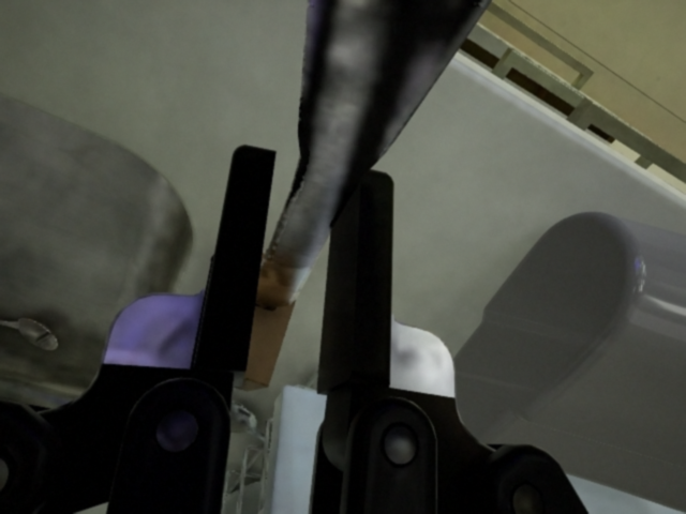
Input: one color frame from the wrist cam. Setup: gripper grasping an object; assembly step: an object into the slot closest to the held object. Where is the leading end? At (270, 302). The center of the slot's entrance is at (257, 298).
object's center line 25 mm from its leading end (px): (276, 287)
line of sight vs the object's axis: 13 degrees
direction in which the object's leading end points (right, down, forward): [-0.25, 0.31, 0.92]
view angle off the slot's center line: 20 degrees
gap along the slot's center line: 1.1 mm
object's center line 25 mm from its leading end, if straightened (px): (290, 286)
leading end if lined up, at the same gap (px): (257, 297)
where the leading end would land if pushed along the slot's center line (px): (269, 303)
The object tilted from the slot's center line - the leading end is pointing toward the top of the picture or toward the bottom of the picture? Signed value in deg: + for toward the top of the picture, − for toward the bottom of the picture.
2
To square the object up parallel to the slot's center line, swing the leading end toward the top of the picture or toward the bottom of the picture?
down
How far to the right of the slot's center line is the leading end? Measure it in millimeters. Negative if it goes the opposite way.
5.1
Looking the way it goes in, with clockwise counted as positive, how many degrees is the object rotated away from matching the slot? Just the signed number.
-8
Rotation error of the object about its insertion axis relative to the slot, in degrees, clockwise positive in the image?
-8
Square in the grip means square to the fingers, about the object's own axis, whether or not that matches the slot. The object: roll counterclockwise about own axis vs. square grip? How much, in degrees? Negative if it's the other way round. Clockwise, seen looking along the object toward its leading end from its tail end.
-2
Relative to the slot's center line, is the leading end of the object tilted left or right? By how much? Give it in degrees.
right, 11 degrees
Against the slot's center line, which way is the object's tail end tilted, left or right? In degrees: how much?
left, 11 degrees
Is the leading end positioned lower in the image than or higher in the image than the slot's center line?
lower
